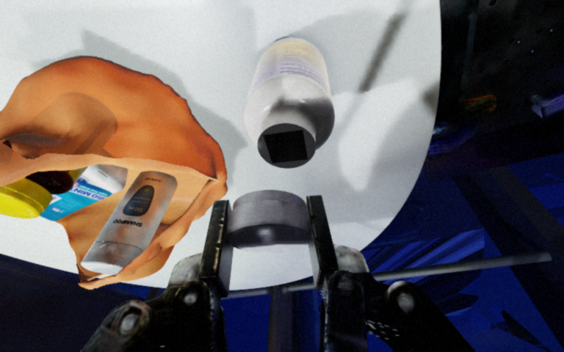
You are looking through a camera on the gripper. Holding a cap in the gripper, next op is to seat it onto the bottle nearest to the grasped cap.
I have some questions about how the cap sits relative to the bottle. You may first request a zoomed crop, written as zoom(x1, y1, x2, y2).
zoom(180, 80, 360, 260)
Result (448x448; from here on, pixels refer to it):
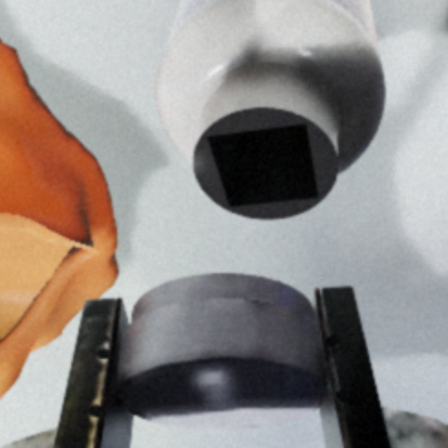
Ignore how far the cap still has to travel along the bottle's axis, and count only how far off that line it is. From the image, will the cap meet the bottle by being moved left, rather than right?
No
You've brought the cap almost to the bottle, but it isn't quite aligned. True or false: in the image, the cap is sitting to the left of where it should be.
True
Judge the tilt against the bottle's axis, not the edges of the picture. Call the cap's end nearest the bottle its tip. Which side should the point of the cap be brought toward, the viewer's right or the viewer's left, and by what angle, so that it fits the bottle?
The viewer's right, 5°
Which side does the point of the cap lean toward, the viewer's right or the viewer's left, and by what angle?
The viewer's left, 5°
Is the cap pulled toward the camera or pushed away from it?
pushed
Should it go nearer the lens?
Yes
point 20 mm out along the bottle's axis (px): [260, 235]
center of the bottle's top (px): [265, 169]
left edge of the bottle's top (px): [191, 162]
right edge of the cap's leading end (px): [313, 319]
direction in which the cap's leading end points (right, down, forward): [-0.03, -0.82, 0.57]
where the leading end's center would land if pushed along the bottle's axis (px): [236, 212]
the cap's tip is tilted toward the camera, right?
yes
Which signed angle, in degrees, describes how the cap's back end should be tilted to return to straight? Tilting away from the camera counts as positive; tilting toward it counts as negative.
-8°
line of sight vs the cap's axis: 64°
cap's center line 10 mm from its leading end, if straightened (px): [218, 363]
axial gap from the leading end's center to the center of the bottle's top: 31 mm
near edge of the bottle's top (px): [272, 107]
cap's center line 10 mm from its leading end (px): [223, 366]
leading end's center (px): [223, 319]
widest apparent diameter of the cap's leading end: 183 px
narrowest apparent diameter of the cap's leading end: 82 px
